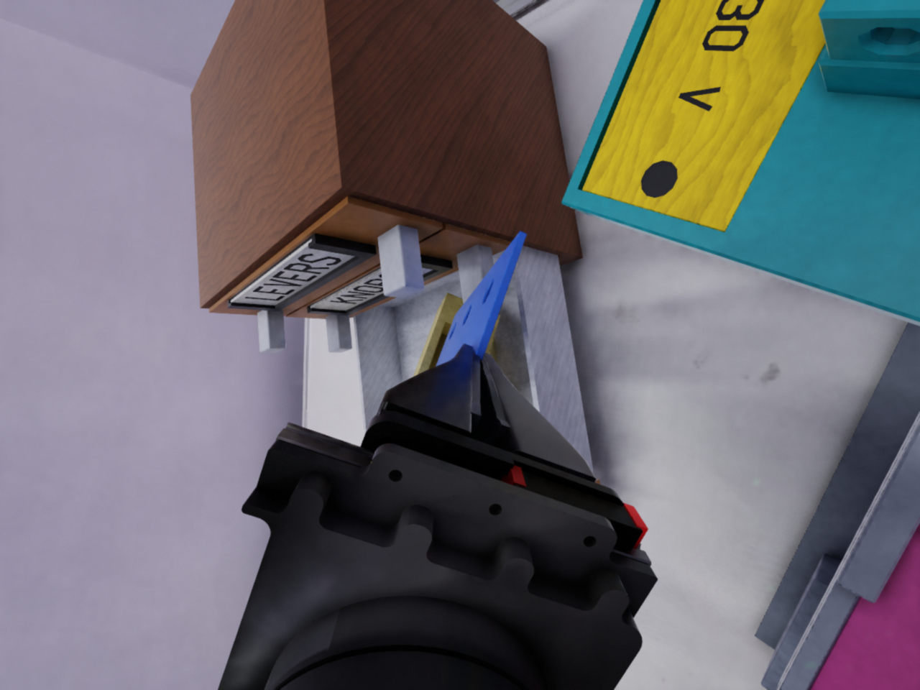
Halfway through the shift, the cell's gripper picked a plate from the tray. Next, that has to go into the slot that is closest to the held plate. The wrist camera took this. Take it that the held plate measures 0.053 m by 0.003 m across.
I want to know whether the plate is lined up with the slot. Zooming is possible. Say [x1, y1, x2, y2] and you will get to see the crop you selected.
[310, 150, 650, 490]
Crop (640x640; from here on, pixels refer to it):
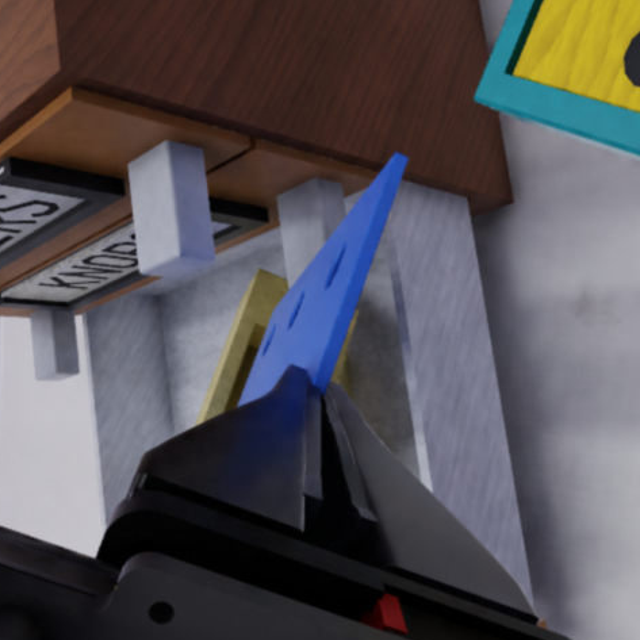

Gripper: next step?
Tilt the plate's rear end 5.4° right and 11.9° up in the image, pivoting on its leading end. Shift the plate 3.7 mm down in the image. Then guide it straight in.

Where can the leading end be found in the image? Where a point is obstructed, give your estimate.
(252, 377)

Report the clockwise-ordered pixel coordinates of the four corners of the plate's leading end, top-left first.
(273, 309), (281, 312), (230, 447), (222, 444)

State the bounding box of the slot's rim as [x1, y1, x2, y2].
[205, 322, 276, 471]

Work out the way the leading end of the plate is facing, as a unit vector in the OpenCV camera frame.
[-0.19, 0.16, 0.97]

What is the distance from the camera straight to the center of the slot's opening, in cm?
30.6 cm

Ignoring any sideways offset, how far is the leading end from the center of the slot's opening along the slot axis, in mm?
8.3 mm

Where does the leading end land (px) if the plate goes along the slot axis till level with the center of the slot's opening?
(246, 385)

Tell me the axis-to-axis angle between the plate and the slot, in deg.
13.1
